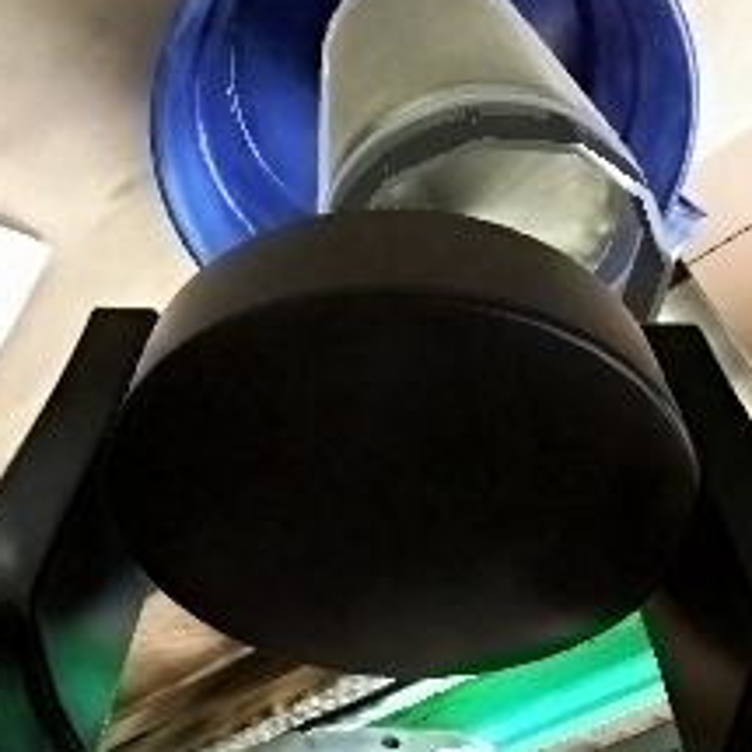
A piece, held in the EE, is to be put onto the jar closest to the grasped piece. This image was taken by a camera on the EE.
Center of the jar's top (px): [498, 295]
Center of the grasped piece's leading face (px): [397, 423]
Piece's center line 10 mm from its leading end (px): [398, 501]
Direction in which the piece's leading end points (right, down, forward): [0.02, -0.55, 0.84]
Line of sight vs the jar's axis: 37°
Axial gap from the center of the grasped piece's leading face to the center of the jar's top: 26.3 mm
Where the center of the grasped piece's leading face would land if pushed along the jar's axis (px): [386, 279]
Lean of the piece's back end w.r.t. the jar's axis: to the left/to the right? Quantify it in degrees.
Left, 3°
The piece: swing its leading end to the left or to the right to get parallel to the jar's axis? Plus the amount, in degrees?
Left, 3°
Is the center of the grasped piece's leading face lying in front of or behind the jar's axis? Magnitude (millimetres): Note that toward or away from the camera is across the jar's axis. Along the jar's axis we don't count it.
In front, 5.9 mm
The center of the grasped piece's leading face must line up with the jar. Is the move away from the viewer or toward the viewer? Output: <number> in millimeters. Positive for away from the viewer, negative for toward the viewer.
5.9
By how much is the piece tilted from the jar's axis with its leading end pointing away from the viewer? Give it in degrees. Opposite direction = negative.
1
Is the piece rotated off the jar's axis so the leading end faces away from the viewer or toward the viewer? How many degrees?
Away, 1°
